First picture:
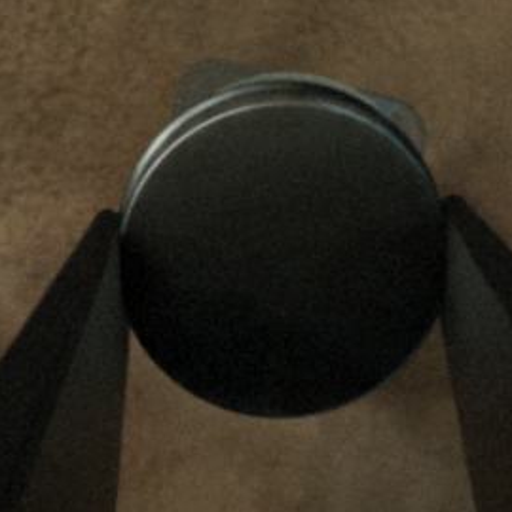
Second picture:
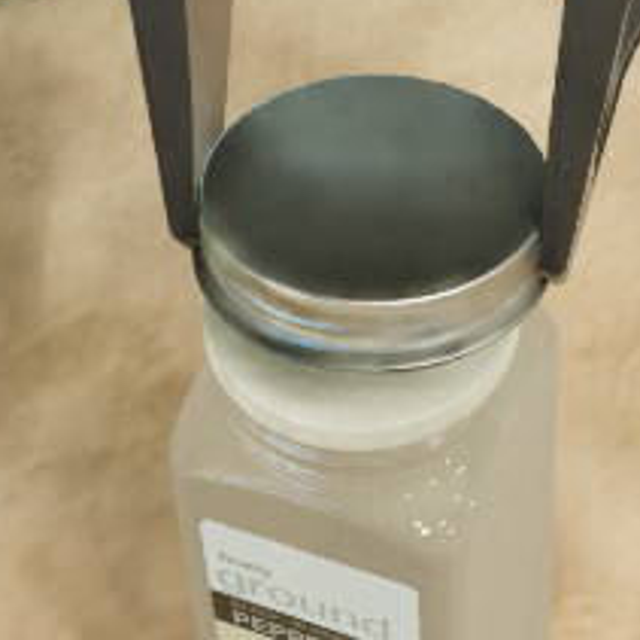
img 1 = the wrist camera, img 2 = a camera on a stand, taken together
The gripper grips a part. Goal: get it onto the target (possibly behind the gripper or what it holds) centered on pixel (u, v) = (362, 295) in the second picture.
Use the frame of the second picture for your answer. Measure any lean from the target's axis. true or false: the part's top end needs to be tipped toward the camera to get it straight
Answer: true
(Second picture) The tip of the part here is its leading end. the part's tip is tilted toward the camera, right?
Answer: yes
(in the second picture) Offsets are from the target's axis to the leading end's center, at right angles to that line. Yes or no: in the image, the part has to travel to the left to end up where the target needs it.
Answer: Yes
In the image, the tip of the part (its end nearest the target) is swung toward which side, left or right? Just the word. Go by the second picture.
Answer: left
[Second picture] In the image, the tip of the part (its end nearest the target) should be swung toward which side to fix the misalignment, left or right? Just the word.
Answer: right
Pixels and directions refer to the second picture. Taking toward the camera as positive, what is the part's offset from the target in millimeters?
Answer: -3.6 mm
